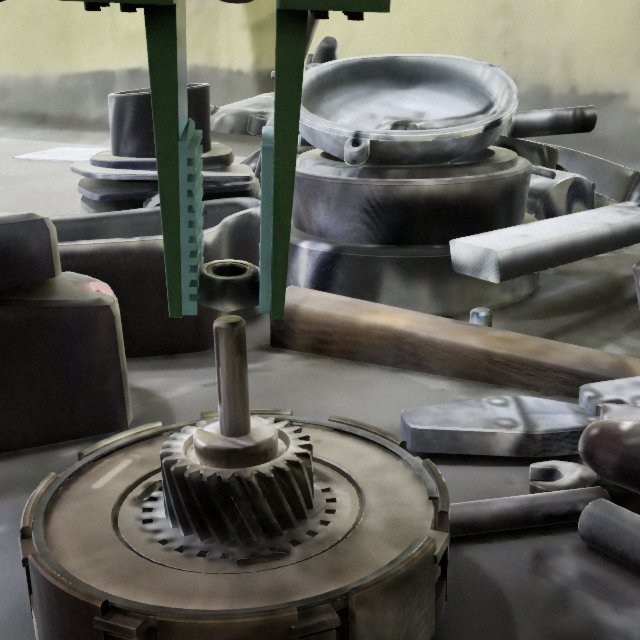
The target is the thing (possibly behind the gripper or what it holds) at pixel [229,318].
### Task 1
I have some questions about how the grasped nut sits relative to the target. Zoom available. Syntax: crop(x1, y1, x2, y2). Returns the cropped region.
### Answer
crop(180, 260, 280, 360)
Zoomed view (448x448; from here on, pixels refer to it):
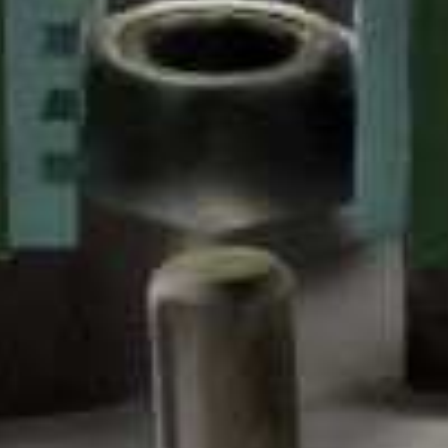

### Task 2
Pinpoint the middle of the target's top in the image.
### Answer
(221, 263)

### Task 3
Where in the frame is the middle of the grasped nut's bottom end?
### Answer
(218, 170)

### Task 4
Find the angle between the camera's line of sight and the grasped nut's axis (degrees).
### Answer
67 degrees

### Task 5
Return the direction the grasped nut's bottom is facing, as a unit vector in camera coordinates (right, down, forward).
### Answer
[-0.04, 0.91, 0.41]

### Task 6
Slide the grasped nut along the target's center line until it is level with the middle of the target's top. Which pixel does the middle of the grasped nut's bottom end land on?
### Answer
(224, 277)

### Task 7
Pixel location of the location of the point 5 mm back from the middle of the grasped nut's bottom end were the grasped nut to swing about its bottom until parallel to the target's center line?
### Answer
(214, 92)

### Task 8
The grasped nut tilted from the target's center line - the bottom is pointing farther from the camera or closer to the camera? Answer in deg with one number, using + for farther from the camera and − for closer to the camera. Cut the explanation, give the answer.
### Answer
7

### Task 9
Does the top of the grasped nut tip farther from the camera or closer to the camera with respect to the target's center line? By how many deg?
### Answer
closer, 7 degrees

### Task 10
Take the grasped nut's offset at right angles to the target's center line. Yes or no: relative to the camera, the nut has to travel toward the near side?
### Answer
No
